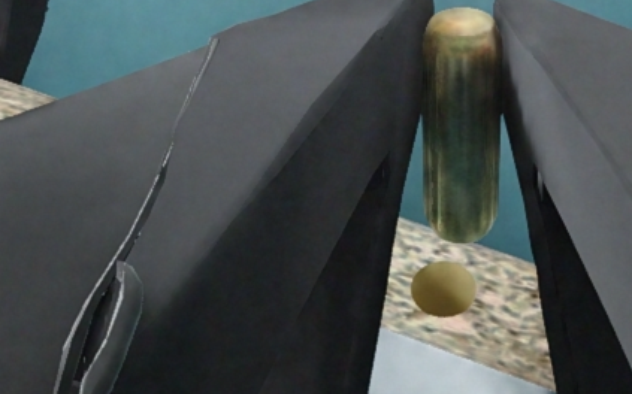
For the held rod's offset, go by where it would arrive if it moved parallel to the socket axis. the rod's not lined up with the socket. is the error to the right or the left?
to the right
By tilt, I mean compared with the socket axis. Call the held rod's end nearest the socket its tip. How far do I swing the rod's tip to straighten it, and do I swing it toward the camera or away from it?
15°, away from the camera
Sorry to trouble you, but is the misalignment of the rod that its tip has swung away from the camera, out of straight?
No
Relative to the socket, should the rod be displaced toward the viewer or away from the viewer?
Away from the viewer
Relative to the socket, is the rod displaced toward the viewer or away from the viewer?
Toward the viewer
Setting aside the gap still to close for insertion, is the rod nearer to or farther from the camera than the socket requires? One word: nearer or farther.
nearer
